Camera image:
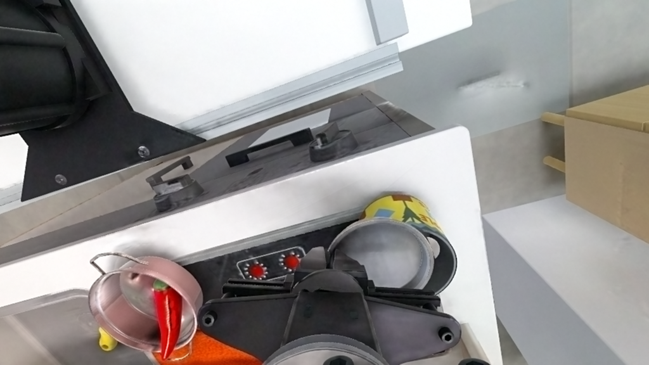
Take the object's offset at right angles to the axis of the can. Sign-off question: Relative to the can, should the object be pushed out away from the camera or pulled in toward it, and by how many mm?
Out away from the camera, 21.5 mm
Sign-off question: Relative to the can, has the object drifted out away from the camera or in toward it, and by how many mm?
In toward the camera, 21.5 mm
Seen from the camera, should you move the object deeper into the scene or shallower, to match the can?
Deeper
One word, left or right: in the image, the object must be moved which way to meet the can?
right
